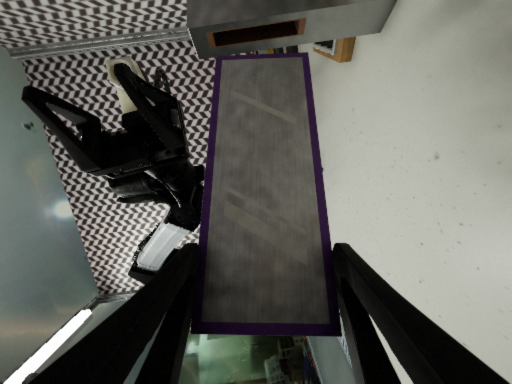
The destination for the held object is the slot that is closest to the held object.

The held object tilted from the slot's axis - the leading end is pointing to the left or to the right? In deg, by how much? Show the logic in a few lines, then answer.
Leading end at (261, 59)
50 mm back along its center line: (262, 111)
If it were straight, that would be at (271, 111)
The difference has a component of 8.8 px to the left
At about 1.44 px/mm, that's 8.8 / 1.44 = 6.1 mm
Its back end leans asin(6.1 / 50) = 7° that way, so its leading end points to the right
Answer: 7 degrees right
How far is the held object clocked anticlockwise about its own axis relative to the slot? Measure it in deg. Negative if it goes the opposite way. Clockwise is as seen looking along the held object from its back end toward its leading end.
-1
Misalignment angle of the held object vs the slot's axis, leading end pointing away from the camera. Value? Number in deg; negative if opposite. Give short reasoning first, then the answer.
If it were straight, the held object would be seen about 38° from end-on
It's seen about 37° from end-on
Its back end leans 38 - 37 = 1° nearer to the camera, so its leading end points further from the camera
Answer: 1
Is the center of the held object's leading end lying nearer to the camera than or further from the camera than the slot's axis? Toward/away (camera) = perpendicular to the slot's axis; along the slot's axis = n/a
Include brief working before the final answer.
Leading end at (261, 59), slot at (256, 33)
Gap along the axis ≈ 32.4 mm
Pushed straight in, it lands at (256, 31)
Its miss has a component of 2.4 px nearer to the camera
Scale that way ≈ 1.29 px/mm
Offset = 2.4 / 1.29 = 1.9 mm
Answer: Nearer
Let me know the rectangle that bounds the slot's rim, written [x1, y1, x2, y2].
[212, 19, 299, 46]
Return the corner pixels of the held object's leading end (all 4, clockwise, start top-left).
(216, 55), (308, 51), (305, 63), (218, 66)
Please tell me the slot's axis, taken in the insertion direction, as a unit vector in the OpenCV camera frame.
[-0.12, -0.94, 0.30]
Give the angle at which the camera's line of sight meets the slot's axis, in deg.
33
